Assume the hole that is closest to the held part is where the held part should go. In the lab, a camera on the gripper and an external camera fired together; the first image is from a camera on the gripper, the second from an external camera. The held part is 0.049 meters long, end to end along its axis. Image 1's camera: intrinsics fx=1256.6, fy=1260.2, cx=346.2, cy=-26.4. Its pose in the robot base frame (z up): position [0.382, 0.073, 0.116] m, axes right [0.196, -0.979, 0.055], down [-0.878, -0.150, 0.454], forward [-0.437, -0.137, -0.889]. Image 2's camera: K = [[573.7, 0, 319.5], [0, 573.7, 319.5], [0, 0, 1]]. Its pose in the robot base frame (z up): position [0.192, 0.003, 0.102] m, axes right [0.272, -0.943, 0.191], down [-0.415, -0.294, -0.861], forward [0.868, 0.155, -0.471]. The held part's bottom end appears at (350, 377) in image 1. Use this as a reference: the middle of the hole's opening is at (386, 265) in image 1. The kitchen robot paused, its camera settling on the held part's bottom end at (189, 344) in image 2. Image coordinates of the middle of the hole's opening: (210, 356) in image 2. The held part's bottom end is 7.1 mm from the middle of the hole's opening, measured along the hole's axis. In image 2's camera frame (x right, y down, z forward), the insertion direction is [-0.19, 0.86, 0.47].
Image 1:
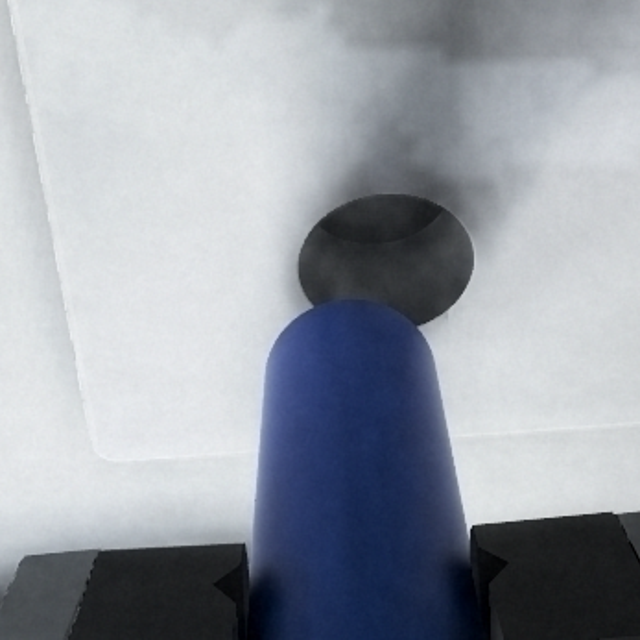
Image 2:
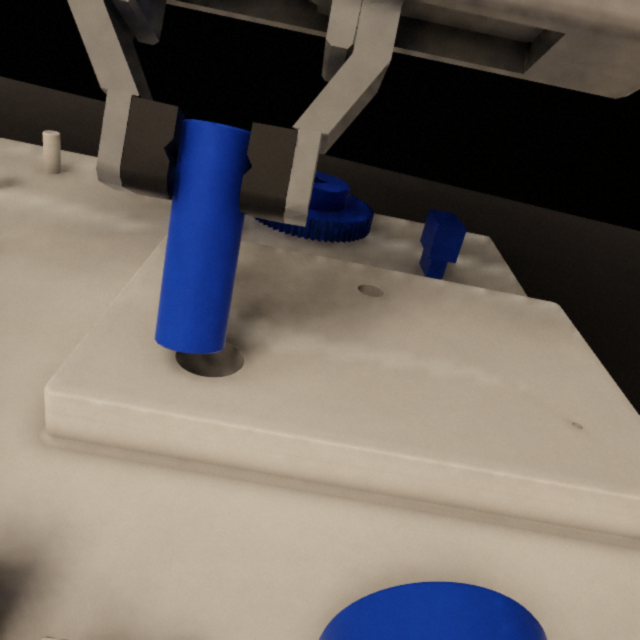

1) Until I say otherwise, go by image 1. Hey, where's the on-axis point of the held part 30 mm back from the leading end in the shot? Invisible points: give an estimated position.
(362, 590)
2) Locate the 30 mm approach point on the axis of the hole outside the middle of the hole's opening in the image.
(419, 530)
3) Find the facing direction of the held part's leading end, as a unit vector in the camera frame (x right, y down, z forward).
[-0.03, -0.18, 0.98]
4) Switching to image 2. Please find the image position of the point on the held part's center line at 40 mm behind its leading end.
(214, 170)
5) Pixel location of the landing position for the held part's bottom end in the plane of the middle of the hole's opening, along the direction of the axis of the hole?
(187, 369)
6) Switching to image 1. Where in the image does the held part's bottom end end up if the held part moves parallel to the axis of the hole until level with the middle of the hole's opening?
(346, 323)
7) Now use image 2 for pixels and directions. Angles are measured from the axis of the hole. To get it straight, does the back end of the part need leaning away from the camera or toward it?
Toward the camera
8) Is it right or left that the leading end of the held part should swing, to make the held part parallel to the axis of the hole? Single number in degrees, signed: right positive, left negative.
1.8
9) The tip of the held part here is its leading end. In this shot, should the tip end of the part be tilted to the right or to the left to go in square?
It should be tilted to the right.
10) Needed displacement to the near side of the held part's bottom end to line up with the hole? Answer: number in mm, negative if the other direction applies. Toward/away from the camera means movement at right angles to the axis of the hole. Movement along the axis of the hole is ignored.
-6
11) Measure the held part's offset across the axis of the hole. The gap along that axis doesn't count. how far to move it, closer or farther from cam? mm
farther, 6 mm
